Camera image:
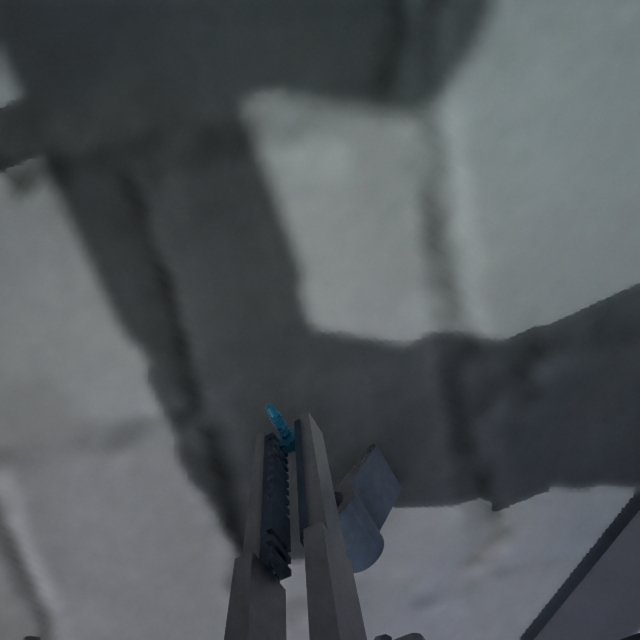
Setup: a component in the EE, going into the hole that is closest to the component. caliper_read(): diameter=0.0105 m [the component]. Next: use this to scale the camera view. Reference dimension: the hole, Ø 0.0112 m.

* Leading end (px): (294,446)
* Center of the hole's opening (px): (330,502)
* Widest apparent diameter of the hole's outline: 29 px
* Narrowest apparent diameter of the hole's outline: 16 px
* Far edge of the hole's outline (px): (326,495)
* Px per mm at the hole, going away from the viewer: 1.4
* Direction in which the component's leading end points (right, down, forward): [0.48, 0.85, 0.22]
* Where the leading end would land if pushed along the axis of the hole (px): (325,496)
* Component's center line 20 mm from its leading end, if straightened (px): (267,405)
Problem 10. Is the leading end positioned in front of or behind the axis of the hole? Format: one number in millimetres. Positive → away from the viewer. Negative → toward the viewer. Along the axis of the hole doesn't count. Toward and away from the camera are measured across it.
5
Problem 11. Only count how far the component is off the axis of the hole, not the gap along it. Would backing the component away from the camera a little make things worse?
Yes
